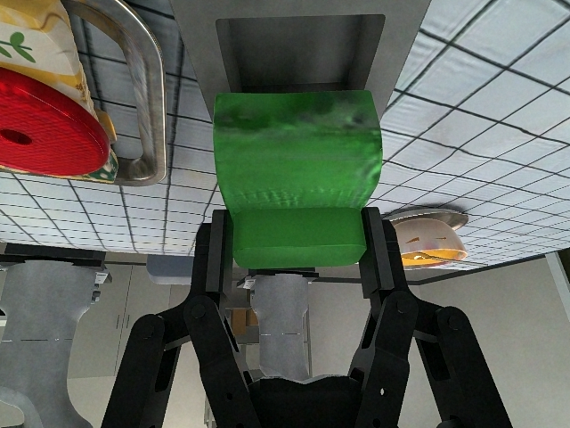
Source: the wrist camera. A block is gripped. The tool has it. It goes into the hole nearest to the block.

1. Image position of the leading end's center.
[291, 142]
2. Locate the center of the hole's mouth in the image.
[297, 83]
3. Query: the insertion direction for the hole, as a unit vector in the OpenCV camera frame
[-0.03, -0.93, 0.38]
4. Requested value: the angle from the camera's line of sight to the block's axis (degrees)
49 degrees
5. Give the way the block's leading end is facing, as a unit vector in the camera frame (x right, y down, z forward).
[-0.04, -0.88, 0.47]
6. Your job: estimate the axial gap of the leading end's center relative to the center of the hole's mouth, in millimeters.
24.8 mm
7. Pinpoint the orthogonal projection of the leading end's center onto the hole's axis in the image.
[300, 124]
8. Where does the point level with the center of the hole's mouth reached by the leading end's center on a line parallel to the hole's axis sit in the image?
[289, 103]
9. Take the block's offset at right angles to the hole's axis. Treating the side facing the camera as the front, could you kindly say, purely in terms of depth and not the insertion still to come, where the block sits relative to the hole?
Behind it
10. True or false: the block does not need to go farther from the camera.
True
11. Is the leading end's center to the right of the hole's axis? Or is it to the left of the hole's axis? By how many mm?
left, 4.7 mm
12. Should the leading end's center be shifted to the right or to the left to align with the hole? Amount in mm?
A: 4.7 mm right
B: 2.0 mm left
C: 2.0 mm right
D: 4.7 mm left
A
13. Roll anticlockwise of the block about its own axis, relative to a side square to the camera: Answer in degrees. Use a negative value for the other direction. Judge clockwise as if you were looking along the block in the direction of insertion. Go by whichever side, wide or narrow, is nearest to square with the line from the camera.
-4
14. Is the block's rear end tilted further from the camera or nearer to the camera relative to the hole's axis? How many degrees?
nearer, 6 degrees
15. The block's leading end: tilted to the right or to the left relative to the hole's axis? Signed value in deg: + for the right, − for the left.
-1
